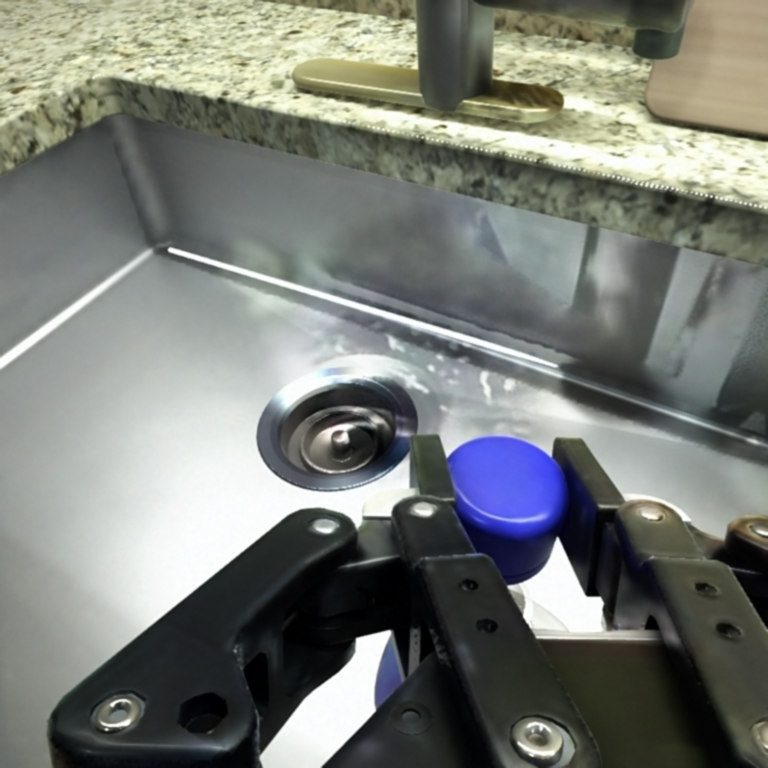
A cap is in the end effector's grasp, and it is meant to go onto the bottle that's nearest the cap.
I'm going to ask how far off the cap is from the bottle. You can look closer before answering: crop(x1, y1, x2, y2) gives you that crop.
crop(370, 440, 610, 680)
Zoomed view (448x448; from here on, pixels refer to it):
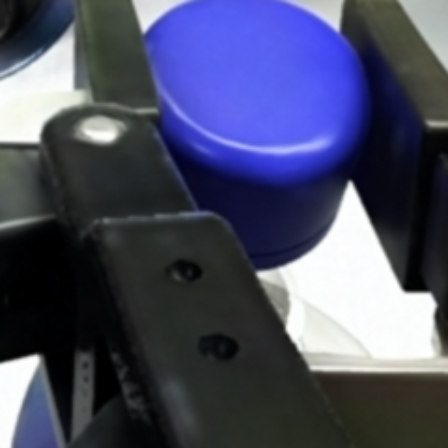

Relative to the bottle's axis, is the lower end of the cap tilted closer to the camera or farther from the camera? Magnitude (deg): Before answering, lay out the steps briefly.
If it were straight, the cap would be seen about 31° from end-on
It's seen about 36° from end-on
Its top leans 36 - 31 = 5° farther from the camera, so its lower end points closer to the camera
Answer: 5° closer

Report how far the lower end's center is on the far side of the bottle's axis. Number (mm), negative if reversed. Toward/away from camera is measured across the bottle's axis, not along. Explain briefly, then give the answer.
Lower end at x=229, y=174, bottle at x=218, y=300
Gap along the axis ≈ 31.7 mm
Pushed straight on, it lands at x=220, y=284
Its miss has a component of 16.7 px farther from the camera
Scale that way ≈ 6.12 px/mm
Offset = 16.7 / 6.12 = 2.7 mm
Answer: 2.7
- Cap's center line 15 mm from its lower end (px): x=245, y=105
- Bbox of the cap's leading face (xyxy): [118, 87, 340, 273]
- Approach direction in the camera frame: [0.08, 0.69, 0.72]
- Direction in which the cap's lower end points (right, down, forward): [-0.03, 0.73, 0.68]
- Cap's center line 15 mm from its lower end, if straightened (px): x=234, y=111
